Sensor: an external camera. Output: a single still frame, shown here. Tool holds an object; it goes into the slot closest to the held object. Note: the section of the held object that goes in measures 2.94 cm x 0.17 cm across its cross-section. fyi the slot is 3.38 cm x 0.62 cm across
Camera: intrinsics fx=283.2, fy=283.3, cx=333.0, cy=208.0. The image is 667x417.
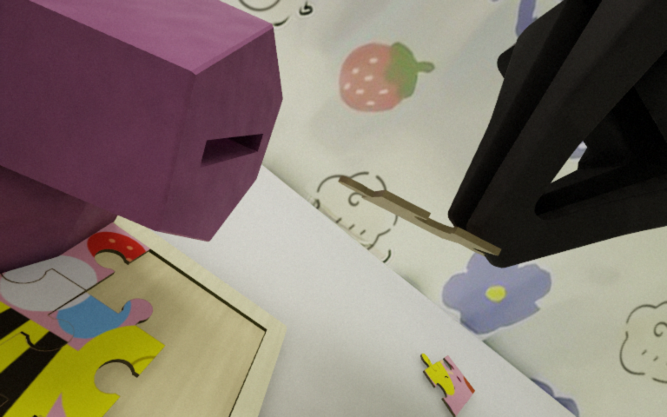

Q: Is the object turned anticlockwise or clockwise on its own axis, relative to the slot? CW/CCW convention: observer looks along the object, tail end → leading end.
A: Clockwise
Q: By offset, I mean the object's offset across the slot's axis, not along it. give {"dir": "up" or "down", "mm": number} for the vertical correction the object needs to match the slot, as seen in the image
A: {"dir": "down", "mm": 3.1}
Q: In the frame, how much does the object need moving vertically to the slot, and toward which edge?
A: 3.1 mm, toward the bottom edge
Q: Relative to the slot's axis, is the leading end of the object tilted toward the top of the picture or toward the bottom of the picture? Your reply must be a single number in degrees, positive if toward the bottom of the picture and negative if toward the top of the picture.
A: -3.4
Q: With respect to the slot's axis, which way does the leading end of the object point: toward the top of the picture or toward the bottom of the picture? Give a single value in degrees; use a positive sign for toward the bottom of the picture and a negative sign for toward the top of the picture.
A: -3.4
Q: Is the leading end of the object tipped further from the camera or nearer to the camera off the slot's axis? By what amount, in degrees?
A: Nearer, 3.6°
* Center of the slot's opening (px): [237, 147]
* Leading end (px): [339, 178]
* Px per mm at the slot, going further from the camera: 1.4
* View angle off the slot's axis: 69.6°
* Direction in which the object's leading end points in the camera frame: [-0.89, -0.44, -0.09]
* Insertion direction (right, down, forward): [-0.92, -0.40, -0.02]
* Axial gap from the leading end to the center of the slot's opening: 27.8 mm
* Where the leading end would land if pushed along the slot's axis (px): [242, 136]
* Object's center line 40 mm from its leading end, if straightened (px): [476, 237]
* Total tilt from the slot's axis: 5.0°
